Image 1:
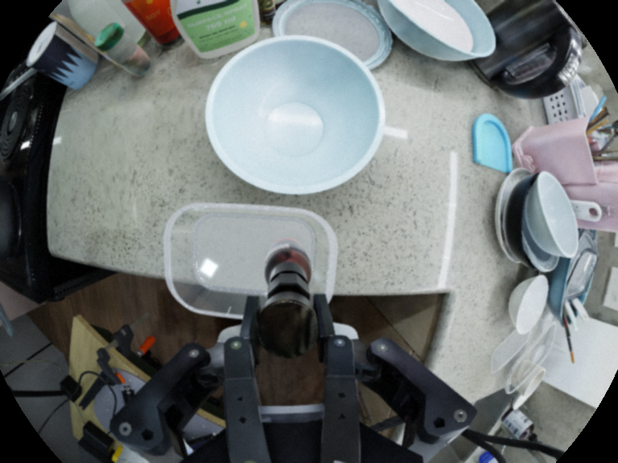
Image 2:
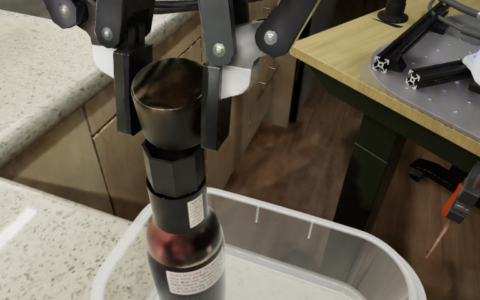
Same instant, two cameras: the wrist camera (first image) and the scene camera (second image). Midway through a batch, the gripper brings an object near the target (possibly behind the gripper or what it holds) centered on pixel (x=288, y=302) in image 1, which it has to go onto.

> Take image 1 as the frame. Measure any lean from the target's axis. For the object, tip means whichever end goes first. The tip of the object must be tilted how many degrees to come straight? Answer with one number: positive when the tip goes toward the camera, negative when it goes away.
+11°

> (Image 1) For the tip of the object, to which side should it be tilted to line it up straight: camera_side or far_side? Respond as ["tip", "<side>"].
["tip", "camera_side"]

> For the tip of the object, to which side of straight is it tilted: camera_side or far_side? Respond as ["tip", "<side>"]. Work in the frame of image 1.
["tip", "far_side"]

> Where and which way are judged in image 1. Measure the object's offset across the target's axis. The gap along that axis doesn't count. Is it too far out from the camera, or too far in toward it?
Too far out from the camera, 7.6 mm.
